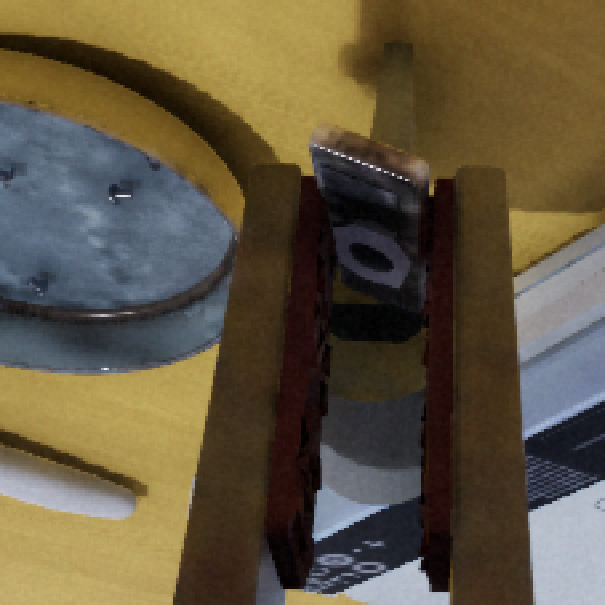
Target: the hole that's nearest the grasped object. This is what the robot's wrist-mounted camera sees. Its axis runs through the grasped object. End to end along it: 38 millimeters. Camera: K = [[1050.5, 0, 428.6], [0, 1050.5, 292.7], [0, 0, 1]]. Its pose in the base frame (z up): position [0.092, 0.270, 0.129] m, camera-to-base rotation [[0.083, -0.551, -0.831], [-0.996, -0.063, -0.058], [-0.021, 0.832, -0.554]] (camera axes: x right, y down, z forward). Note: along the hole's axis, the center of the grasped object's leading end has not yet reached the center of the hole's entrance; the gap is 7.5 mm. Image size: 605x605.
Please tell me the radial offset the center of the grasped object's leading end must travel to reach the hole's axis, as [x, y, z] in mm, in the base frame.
[-0.1, 1.6, 0.0]
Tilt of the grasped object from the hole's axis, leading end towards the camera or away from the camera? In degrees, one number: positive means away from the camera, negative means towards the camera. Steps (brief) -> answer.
Leading end at x=384, y=292
30 mm back along its center line: x=373, y=187
If it were straight, that would be at x=376, y=133
The difference has a component of 49.1 px towards the camera
At about 7.39 px/mm, that's 49.1 / 7.39 = 6.6 mm
Its tail end leans asin(6.6 / 30) = 13° that way, so its leading end points away from the camera
So: 13
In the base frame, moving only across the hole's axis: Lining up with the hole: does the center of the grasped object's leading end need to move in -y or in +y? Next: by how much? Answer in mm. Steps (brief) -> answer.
Move right ≈ -1.6 mm, along [0.08, -0.99, -0.10]
Move away from the camera ≈ 0.2 mm, along [-0.01, 0.10, -1.00]
y: -1.6 × -0.99 + 0.2 × 0.1 = 1.6 mm
So: +y, 1.6 mm
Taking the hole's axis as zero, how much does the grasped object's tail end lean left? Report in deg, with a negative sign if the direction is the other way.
1
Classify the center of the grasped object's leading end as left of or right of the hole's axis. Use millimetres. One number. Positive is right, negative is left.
1.6
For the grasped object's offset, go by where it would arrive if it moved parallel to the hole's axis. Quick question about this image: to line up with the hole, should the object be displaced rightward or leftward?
It should be displaced leftward.
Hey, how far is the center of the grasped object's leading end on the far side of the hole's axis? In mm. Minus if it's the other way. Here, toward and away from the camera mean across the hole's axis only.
-0.2
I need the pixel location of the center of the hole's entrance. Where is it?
x=373, y=322
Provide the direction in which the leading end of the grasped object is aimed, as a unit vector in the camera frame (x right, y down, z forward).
[0.00, 0.35, 0.94]
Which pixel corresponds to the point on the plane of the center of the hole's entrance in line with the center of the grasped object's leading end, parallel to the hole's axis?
x=385, y=323
